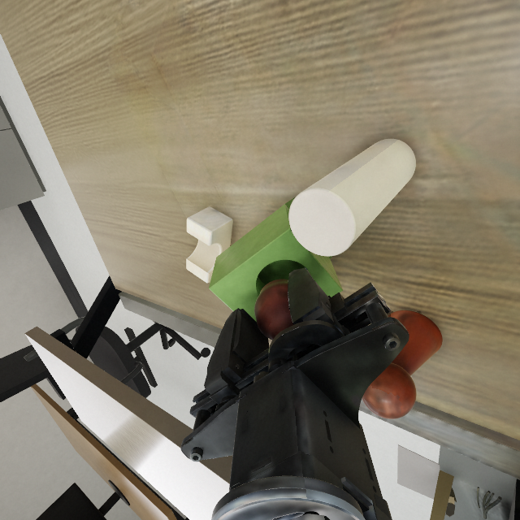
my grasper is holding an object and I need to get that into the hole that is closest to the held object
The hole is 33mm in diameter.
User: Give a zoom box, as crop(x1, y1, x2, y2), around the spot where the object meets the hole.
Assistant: crop(230, 230, 340, 340)
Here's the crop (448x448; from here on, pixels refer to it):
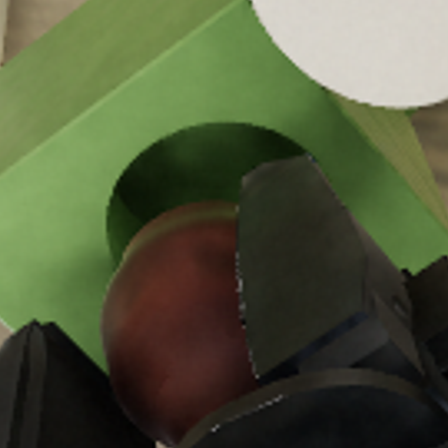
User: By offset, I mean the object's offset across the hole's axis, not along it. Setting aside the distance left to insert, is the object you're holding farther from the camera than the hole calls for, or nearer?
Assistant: Farther
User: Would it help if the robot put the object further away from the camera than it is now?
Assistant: No
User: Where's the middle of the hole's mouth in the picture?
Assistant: [221, 224]
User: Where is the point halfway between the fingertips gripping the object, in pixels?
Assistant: [196, 305]
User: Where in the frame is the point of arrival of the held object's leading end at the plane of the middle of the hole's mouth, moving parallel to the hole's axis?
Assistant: [206, 263]
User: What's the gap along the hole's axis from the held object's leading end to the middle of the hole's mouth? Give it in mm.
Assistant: 2 mm
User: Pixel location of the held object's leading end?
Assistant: [206, 271]
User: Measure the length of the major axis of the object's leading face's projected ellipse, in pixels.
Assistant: 181
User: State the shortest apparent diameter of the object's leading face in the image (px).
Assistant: 139
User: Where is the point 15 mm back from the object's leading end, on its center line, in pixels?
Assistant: [222, 342]
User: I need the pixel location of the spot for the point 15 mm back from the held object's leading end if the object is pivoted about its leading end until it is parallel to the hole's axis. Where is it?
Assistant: [213, 334]
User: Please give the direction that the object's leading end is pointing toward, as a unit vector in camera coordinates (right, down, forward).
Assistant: [-0.08, -0.55, 0.83]
